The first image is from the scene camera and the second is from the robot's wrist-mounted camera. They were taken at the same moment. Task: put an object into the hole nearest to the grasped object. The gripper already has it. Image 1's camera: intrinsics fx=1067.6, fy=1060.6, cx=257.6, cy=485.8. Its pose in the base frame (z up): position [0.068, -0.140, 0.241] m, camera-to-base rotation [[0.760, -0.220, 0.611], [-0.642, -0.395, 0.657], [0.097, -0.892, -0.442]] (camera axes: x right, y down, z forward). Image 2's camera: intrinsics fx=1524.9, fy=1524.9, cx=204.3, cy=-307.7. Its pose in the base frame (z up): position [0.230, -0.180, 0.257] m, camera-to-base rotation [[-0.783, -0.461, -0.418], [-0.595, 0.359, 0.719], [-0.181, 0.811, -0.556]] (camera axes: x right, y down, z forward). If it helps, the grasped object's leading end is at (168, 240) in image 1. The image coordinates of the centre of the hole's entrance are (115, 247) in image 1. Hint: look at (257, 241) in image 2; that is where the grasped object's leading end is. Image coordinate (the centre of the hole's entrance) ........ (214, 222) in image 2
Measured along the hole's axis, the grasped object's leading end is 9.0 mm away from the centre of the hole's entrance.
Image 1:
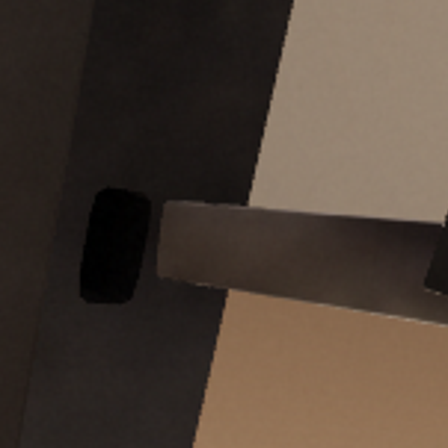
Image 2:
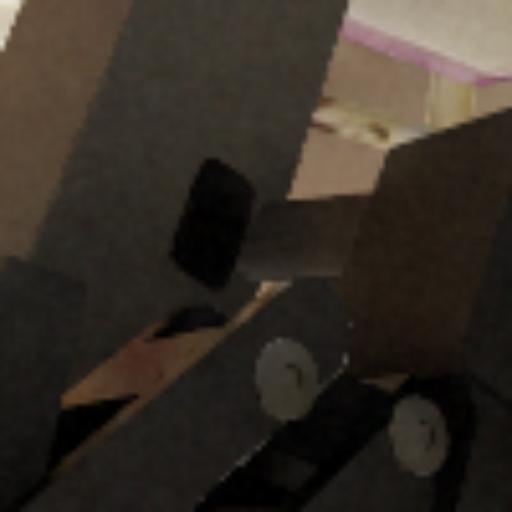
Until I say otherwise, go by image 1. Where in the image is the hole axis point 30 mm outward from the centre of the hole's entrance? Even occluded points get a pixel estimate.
(303, 326)
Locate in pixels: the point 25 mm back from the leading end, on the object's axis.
(363, 265)
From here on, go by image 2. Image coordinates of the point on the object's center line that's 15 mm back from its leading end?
(333, 240)
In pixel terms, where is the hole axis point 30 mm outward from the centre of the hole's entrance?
(398, 184)
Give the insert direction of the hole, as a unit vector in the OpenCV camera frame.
[-0.57, 0.37, 0.73]
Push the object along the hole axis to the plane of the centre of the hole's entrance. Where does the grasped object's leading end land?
(207, 250)
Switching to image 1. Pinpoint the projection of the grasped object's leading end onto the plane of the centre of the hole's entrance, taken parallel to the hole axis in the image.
(117, 220)
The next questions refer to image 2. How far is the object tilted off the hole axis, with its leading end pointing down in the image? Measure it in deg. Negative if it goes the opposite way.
-4
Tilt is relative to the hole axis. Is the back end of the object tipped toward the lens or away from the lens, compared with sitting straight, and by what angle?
Toward the lens, 9°
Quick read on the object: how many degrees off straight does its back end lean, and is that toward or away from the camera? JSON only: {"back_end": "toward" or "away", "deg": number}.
{"back_end": "toward", "deg": 9}
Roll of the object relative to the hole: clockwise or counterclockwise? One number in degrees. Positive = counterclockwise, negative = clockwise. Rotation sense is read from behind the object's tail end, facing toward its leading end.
-2
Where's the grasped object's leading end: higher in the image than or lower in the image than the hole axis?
Lower
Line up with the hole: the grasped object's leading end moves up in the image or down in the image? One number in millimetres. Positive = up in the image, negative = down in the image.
3
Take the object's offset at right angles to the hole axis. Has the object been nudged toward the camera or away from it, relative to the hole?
Toward it
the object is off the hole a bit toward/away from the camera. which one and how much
toward, 1 mm
